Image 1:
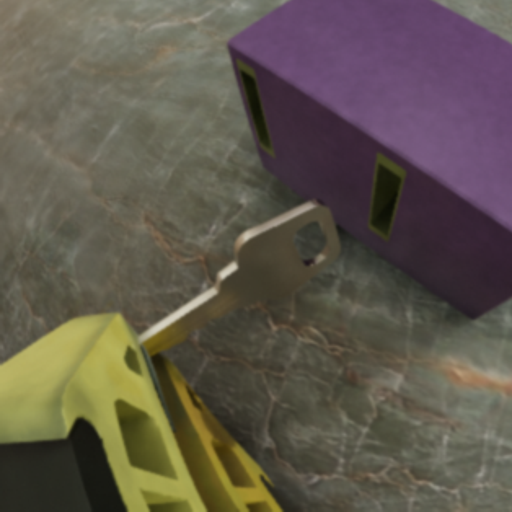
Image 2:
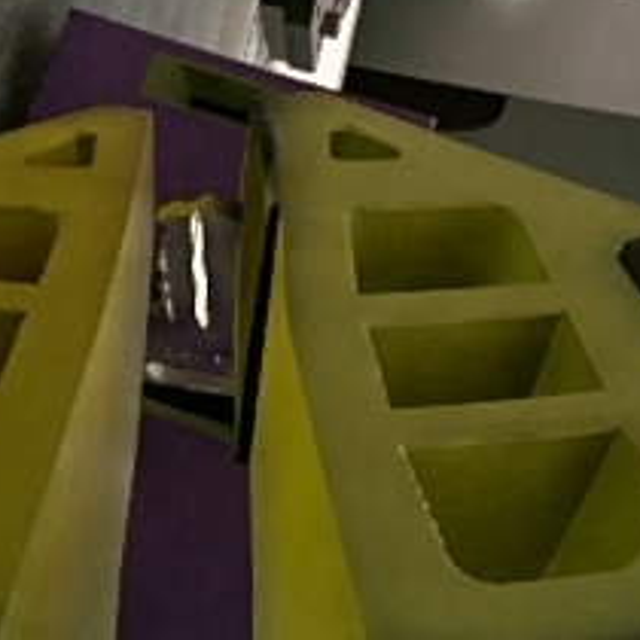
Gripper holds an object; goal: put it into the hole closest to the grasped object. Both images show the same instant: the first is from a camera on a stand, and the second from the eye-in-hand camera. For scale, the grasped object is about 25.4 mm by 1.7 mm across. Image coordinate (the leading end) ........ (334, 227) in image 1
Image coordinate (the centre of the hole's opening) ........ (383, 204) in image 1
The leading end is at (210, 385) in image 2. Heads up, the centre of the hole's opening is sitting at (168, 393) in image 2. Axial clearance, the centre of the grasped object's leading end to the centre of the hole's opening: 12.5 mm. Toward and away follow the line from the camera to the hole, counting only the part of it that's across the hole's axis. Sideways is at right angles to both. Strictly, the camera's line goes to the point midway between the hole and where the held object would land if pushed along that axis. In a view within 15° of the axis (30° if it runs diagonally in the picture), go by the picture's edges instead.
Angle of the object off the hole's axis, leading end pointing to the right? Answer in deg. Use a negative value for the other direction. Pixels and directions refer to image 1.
17
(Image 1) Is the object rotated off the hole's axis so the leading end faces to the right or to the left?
Right
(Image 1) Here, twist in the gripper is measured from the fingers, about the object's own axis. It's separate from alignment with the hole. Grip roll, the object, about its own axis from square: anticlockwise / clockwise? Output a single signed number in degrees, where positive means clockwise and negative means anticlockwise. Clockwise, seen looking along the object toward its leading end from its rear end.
9
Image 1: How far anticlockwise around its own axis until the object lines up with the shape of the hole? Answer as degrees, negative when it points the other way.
-11
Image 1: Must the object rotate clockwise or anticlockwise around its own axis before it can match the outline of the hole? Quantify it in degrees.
11 deg clockwise
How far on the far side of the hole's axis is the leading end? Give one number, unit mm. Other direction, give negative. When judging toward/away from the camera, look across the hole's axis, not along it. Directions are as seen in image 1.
-5
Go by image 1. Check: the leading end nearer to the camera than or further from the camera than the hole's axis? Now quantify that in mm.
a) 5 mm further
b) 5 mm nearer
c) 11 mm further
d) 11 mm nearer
b
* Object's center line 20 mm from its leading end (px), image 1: (246, 282)
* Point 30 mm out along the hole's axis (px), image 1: (293, 313)
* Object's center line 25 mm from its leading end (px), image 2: (208, 314)
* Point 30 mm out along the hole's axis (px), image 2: (128, 394)
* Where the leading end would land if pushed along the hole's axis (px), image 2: (220, 385)
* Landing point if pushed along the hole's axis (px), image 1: (373, 183)
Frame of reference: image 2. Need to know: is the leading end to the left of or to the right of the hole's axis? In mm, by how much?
7 mm right
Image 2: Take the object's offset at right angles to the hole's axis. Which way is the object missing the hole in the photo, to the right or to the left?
It's missing it to the right.
